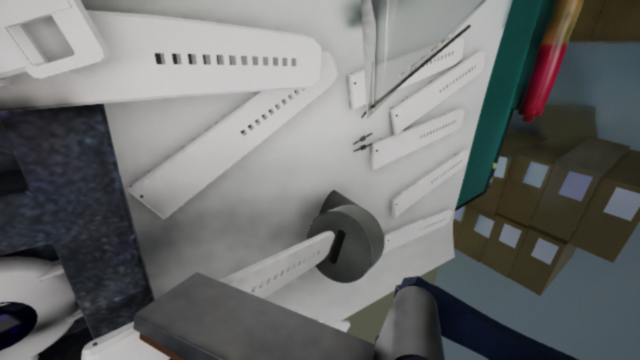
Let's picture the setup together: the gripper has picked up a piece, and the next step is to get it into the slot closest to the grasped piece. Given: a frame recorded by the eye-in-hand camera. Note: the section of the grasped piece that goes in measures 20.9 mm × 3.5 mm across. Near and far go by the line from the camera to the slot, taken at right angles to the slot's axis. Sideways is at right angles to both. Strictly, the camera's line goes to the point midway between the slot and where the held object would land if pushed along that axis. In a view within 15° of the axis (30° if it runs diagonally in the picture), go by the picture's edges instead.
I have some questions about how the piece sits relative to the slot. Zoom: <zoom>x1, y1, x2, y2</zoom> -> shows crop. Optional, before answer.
<zoom>240, 190, 380, 330</zoom>
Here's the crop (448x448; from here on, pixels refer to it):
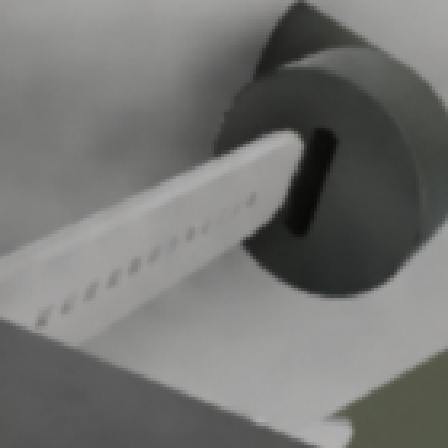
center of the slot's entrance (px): (310, 182)
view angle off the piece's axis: 34 deg
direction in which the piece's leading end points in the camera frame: [0.52, -0.09, 0.85]
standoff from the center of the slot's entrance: 0.9 mm
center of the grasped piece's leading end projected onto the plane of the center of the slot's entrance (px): (293, 166)
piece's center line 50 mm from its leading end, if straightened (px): (122, 267)

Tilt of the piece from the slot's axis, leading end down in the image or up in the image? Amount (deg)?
down, 1 deg

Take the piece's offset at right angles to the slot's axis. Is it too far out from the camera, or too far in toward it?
Too far out from the camera, 1.4 mm.

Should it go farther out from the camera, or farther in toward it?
Farther in toward the camera, 1.4 mm.

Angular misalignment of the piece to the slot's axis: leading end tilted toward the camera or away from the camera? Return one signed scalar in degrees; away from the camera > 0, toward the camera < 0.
-1

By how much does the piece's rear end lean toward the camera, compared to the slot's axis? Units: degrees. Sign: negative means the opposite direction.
-1
